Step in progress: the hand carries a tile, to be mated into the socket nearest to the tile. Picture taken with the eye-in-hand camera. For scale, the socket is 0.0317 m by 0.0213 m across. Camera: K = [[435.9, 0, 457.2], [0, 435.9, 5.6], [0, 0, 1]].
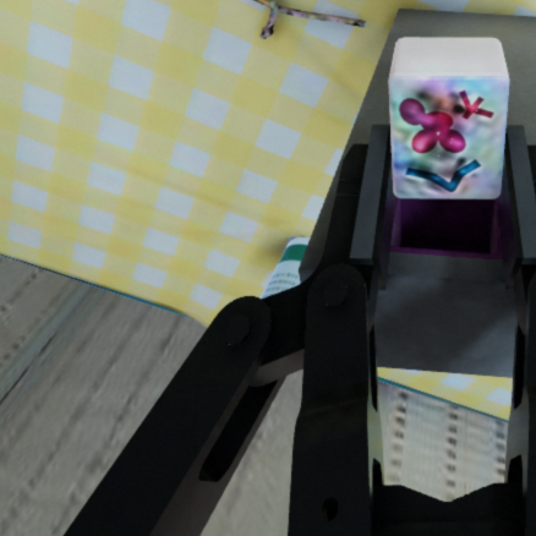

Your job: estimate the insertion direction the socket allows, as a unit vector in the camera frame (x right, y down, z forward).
[-0.04, 0.90, 0.44]

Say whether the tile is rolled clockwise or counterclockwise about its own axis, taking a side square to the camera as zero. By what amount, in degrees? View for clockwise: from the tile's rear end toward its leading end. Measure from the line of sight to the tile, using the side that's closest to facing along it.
Counterclockwise, 2°

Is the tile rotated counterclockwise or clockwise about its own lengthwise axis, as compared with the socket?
Counterclockwise

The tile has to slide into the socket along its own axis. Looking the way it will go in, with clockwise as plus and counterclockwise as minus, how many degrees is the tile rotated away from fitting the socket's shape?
-4°

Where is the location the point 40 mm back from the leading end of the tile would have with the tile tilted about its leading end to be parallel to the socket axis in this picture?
[451, 63]

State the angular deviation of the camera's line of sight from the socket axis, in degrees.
38°

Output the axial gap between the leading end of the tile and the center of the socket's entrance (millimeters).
15 mm

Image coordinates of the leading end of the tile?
[446, 173]

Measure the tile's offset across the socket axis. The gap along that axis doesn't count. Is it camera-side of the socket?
No.

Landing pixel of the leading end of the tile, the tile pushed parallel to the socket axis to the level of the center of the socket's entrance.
[445, 208]

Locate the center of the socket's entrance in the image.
[445, 218]
